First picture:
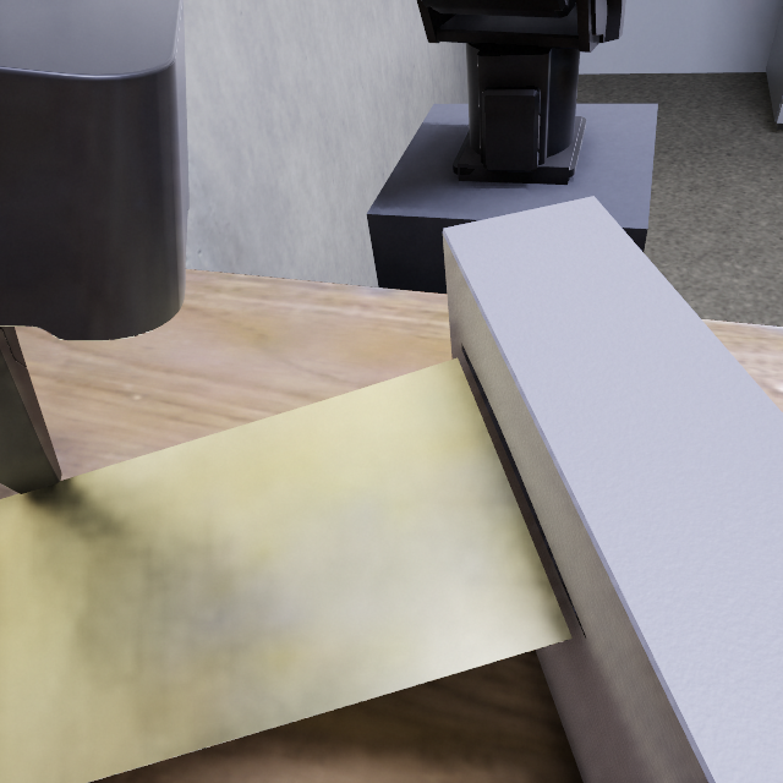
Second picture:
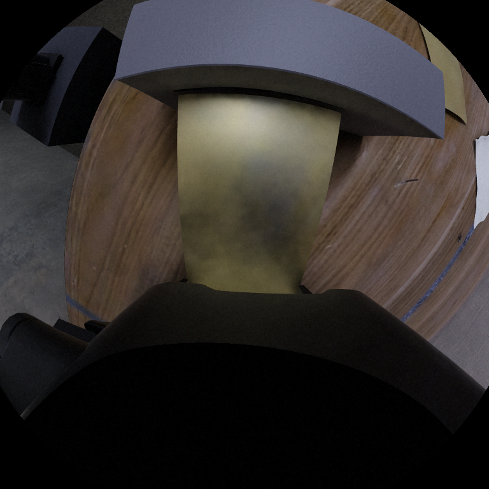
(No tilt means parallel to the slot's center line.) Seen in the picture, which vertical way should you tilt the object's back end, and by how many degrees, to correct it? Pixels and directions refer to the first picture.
Up, 4°
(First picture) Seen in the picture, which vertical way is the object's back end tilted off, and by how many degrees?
Down, 4°
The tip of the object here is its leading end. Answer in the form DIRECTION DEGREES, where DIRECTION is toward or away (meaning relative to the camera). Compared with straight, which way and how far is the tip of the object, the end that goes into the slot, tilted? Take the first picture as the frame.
toward 5
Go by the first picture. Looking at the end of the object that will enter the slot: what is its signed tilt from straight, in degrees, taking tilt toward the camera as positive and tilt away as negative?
5°
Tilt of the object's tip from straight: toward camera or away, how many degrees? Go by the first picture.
Toward, 5°
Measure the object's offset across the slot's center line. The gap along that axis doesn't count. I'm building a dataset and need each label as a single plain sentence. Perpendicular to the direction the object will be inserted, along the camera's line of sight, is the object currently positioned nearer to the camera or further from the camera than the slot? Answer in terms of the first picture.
It is positioned further from the camera.
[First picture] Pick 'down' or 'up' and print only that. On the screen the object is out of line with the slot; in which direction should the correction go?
up
